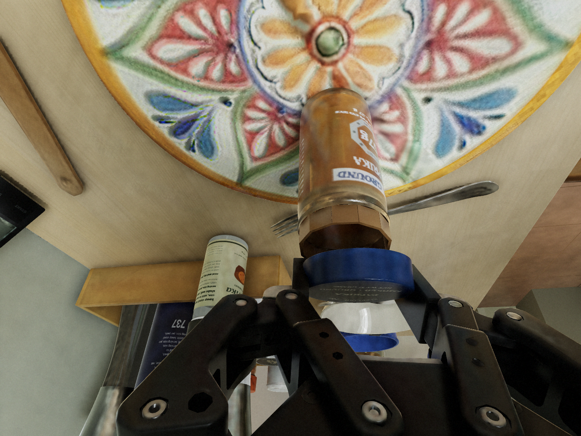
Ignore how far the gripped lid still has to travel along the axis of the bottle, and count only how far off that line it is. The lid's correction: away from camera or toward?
Toward the camera.

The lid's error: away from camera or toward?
Away from the camera.

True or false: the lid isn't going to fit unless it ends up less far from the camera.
True

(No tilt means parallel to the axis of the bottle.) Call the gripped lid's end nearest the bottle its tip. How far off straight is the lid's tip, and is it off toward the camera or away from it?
11°, toward the camera

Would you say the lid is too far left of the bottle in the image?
No

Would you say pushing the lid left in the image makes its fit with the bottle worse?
No

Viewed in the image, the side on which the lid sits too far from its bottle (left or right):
Right

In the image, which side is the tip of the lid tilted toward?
Right

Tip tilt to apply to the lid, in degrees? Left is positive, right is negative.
+2°
